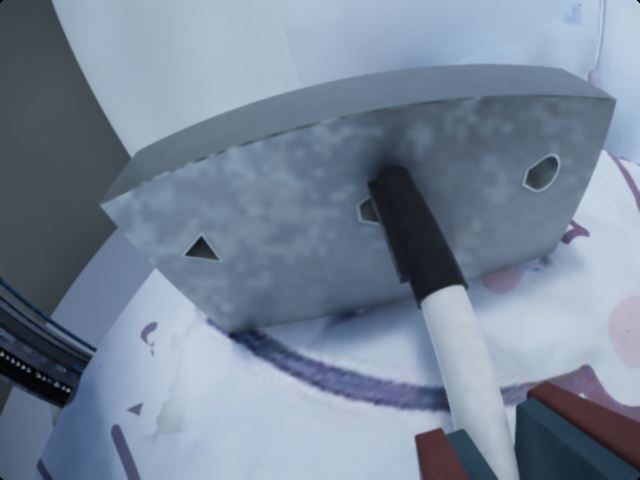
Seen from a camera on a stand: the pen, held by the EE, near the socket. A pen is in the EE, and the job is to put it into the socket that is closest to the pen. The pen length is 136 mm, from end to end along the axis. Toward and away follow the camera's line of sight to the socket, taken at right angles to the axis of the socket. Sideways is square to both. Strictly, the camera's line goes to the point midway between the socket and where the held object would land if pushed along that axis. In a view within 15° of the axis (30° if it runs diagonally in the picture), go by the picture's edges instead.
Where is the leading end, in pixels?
(388, 180)

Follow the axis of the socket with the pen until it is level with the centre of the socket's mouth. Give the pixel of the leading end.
(386, 175)

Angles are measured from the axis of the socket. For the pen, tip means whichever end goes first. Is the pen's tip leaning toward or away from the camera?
It's leaning toward the camera.

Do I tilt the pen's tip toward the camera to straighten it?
No.

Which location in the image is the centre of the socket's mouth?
(388, 206)

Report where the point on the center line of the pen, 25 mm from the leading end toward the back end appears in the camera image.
(423, 259)

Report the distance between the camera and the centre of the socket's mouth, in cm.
8.1 cm

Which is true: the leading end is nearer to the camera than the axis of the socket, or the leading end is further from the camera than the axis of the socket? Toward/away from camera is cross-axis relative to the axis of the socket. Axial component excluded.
nearer

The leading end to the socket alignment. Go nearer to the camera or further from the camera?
further

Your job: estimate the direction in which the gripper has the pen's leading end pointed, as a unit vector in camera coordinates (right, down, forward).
[-0.14, -0.79, 0.60]
